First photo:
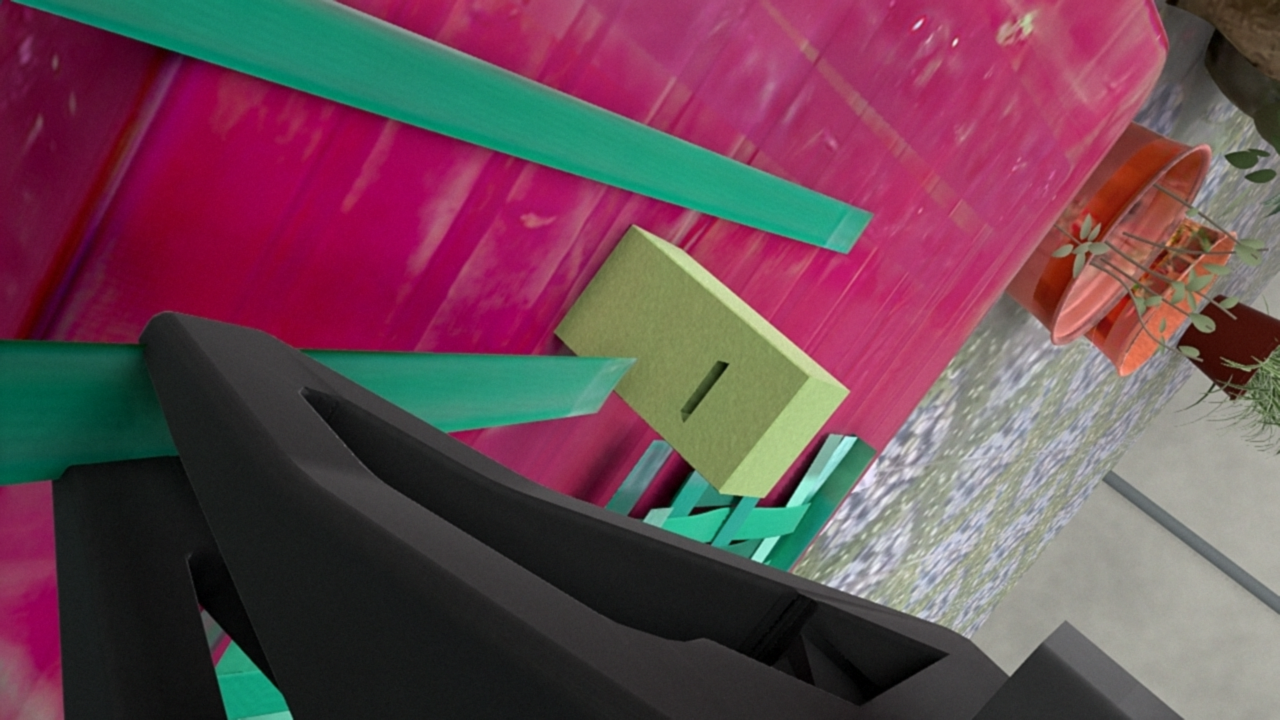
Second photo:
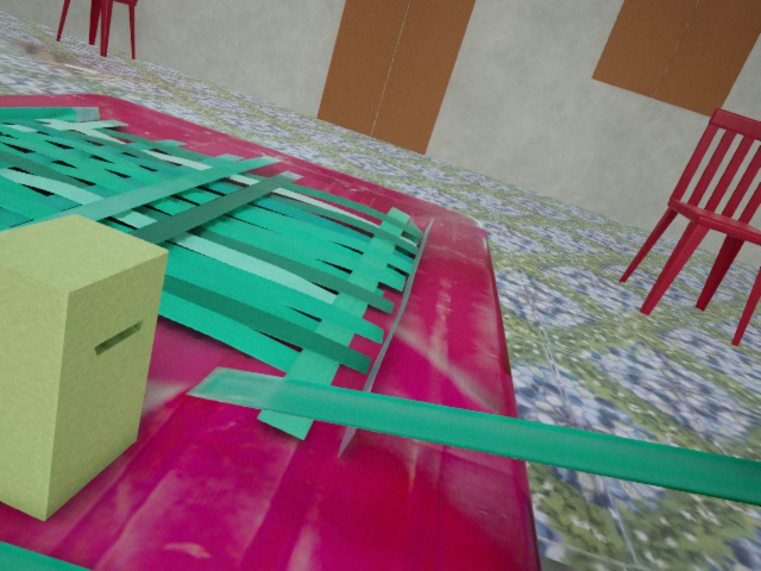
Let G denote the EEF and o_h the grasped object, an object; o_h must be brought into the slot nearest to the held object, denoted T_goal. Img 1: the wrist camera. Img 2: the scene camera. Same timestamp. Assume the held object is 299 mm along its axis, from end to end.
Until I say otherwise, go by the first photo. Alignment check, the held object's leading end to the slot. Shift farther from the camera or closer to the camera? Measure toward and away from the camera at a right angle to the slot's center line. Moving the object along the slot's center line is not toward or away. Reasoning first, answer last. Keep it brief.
The first photo: leading end at (617, 384), slot at (702, 389)
The second photo: leading end at (201, 380), slot at (120, 337)
Let g be the gap along the axis, d the offset away from the first photo's camera, and s the offset downward in the first photo
s ≈ 3.9 mm
In the first photo it looks 18.3 mm out along the axis: 0.44 g + 0.9 d - 0.02 s = 18.3
In the second photo it looks 21.6 mm out along the axis: 0.88 g + 0.41 d + 0.22 s = 21.6
Solving: g = 18.2 mm, d = 11.5 mm
So: closer
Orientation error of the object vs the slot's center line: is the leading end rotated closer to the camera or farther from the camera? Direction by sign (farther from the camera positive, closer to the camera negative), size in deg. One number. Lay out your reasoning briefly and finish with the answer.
If it were straight, the object would be seen about 30° from end-on
It's seen about 17° from end-on
Its back end leans 30 - 17 = 13° closer to the camera, so its leading end points farther from the camera
So: +13
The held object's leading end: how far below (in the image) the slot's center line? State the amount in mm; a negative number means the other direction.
+3.9
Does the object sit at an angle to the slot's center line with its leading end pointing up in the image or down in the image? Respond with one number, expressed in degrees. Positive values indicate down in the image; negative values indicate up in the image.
-5
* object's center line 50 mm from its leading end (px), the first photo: (533, 388)
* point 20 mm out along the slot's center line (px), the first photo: (662, 378)
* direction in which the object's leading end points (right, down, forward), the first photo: [0.28, 0.01, 0.96]
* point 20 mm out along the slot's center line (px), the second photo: (195, 368)
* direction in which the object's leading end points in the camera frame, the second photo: [-0.97, -0.13, 0.22]
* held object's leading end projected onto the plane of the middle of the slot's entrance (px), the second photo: (138, 353)
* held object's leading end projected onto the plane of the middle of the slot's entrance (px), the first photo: (655, 394)
